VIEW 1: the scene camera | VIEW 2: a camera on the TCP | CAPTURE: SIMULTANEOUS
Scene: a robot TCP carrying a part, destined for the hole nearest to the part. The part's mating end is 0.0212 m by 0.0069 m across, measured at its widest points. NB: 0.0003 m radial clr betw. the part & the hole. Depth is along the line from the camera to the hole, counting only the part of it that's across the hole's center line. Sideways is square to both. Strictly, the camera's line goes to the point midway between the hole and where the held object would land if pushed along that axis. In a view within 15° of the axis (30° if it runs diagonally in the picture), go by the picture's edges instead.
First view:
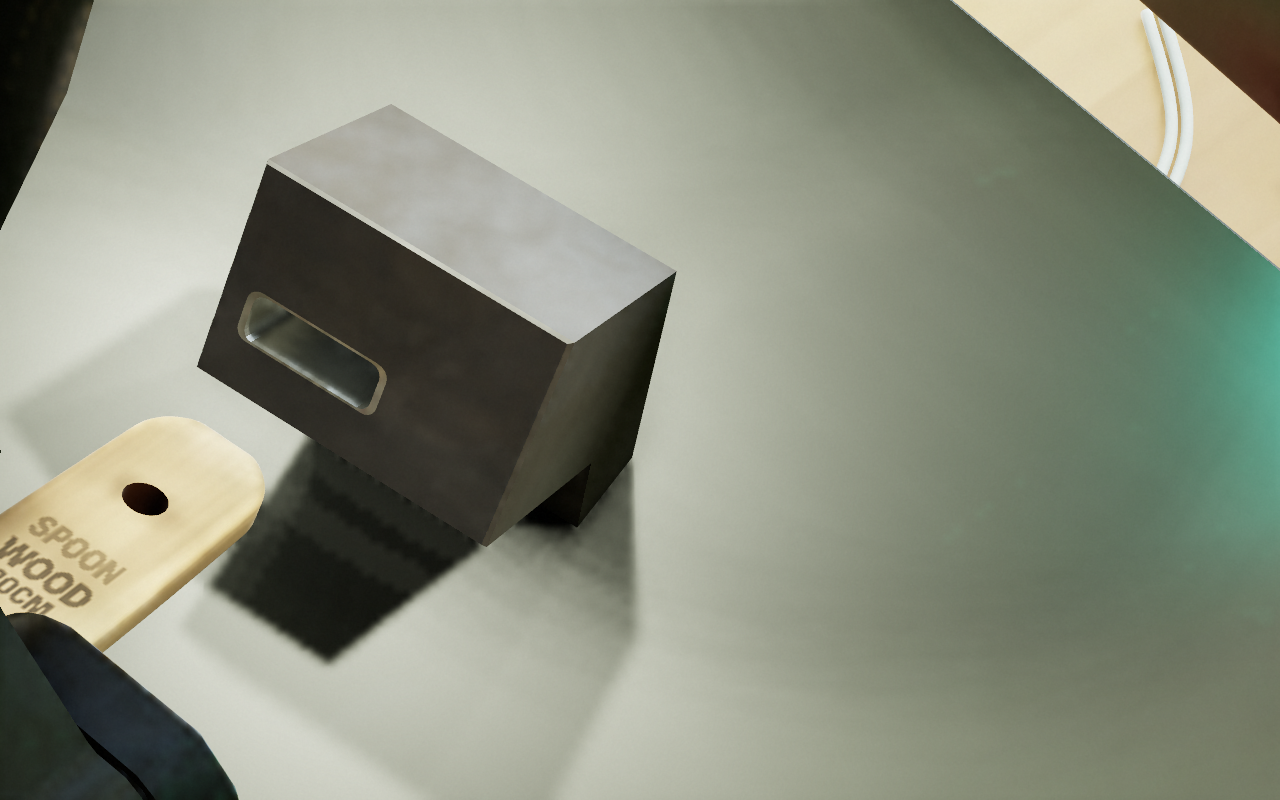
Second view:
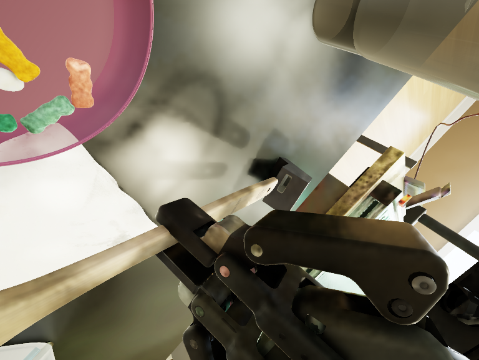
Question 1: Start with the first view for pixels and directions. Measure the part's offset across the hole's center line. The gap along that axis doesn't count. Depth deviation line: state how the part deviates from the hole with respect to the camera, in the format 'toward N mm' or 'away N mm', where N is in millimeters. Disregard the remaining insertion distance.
away 6 mm

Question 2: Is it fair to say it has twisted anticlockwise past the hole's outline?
No

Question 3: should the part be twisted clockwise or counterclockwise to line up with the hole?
counterclockwise

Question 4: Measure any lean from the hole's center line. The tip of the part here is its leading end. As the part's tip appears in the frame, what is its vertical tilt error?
Tip tilted up

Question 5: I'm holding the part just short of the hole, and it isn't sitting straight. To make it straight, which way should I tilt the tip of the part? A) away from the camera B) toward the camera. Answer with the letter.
A

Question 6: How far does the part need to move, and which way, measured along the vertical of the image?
6 mm toward the top

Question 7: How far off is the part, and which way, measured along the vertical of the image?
6 mm toward the bottom

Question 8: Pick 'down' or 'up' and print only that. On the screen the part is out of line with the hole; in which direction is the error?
down
